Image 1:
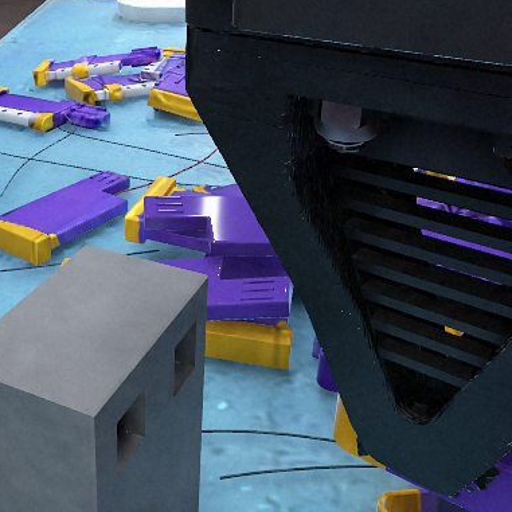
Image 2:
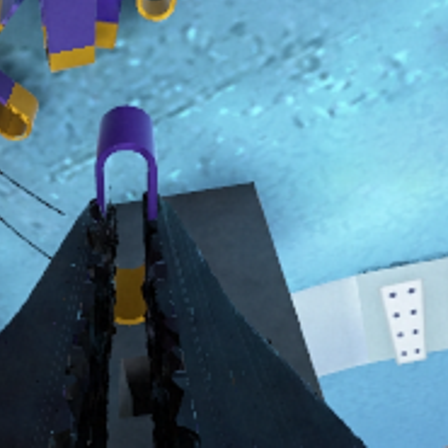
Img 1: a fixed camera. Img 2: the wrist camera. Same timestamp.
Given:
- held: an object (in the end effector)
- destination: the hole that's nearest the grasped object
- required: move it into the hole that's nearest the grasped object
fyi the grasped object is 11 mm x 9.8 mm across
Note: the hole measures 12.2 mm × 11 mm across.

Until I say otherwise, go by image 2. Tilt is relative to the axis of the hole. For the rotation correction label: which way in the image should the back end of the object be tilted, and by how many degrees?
Left, 10°
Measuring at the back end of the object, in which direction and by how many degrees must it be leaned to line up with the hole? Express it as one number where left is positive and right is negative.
+10°
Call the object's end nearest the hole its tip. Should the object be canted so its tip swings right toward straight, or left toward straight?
Right
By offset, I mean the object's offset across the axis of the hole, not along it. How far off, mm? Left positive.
-2.1 mm
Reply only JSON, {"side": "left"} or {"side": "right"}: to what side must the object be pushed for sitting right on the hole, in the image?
{"side": "left"}
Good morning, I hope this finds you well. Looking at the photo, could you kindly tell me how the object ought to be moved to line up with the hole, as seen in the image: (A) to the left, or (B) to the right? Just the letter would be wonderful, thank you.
A
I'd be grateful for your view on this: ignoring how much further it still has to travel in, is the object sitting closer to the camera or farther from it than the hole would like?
closer
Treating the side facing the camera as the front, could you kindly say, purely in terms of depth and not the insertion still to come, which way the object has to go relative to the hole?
Toward the back
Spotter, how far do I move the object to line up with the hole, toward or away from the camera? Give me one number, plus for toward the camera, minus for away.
-3.7 mm
